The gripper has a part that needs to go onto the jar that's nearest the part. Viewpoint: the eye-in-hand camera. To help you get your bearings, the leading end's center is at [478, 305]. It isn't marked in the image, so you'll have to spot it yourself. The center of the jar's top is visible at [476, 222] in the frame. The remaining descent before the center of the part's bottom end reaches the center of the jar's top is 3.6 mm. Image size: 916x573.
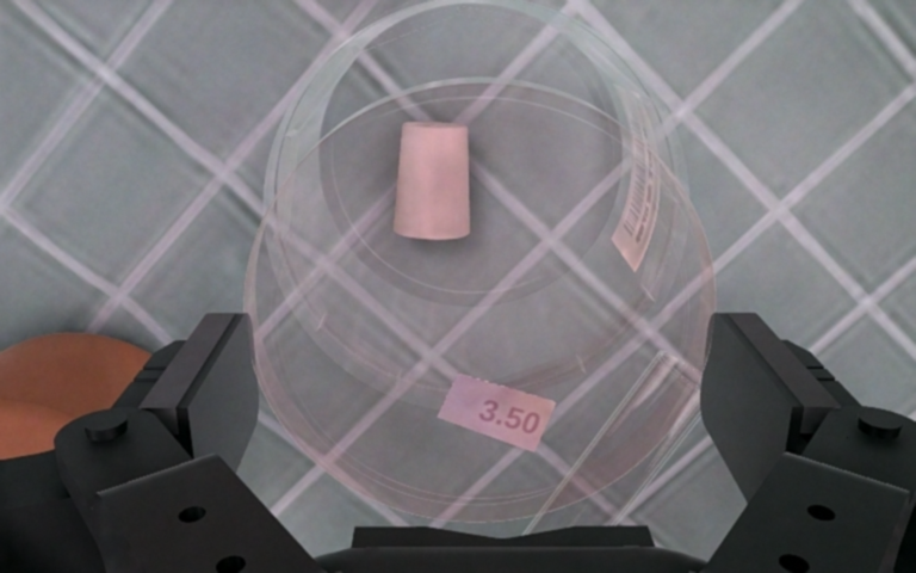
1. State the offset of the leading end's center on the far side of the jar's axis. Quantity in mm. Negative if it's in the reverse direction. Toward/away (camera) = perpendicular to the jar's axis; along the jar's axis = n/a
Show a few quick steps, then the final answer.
Leading end at [478, 305], jar at [476, 222]
Gap along the axis ≈ 3.6 mm
Pushed straight on, it lands at [477, 298]
Its miss has a component of 76.1 px away from the camera
Scale that way ≈ 5.11 px/mm
Offset = 76.1 / 5.11 = 14.9 mm
Final answer: 14.9

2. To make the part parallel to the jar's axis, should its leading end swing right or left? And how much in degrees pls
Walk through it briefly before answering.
Leading end at [478, 305]
10 mm back along its center line: [480, 326]
If it were straight, that would be at [480, 324]
The difference has a component of 0.0 px left
At about 5.73 px/mm, that's 0.0 / 5.73 = 0.0 mm
Its rear end leans asin(0.0 / 10) = 0° that way
Final answer: 0°
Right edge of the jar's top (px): [681, 200]
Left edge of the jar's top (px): [273, 243]
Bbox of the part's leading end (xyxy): [255, 77, 699, 493]
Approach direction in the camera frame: [-0.01, -0.32, 0.95]
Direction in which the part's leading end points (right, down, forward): [-0.01, -0.35, 0.94]
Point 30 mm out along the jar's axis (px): [482, 271]
